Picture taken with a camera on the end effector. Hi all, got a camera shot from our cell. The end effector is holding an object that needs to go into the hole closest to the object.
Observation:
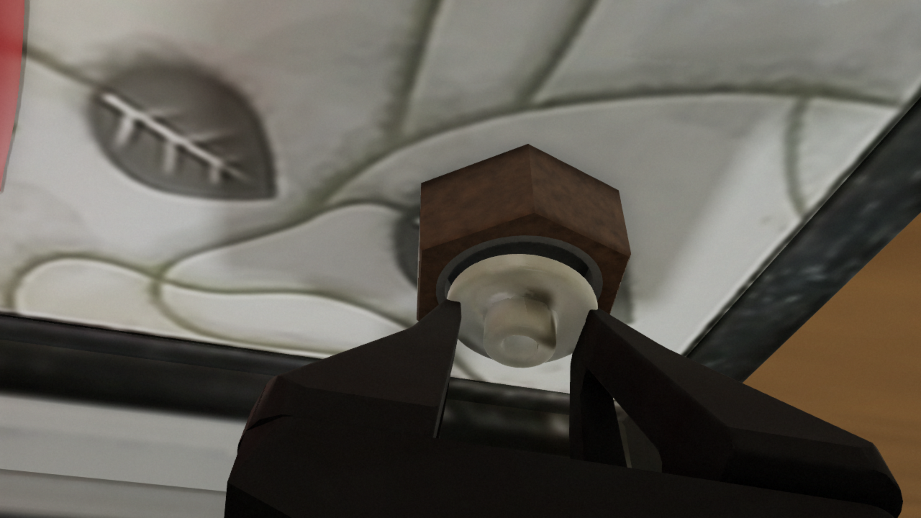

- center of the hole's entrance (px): (519, 290)
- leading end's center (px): (521, 303)
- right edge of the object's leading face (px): (597, 303)
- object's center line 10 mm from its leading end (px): (519, 342)
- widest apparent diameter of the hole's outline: 149 px
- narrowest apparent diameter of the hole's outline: 90 px
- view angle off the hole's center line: 53 degrees
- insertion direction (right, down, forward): [-0.02, -0.77, 0.64]
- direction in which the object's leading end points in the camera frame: [0.09, -0.71, 0.70]
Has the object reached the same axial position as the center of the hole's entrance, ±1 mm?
no
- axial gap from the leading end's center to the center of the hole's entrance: 6.8 mm
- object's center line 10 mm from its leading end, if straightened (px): (525, 345)
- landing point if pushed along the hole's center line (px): (519, 277)
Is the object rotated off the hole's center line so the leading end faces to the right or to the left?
right
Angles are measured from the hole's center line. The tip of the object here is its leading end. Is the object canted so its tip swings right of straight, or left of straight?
Right
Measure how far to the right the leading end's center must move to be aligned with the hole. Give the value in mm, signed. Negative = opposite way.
-0.4
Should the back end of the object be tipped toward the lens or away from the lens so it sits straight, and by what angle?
Away from the lens, 5°
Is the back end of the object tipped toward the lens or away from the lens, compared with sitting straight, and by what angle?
Toward the lens, 5°
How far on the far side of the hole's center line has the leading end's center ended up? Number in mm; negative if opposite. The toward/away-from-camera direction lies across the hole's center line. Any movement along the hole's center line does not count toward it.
-4.5
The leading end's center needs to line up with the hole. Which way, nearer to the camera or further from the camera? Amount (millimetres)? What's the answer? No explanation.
4.5 mm further
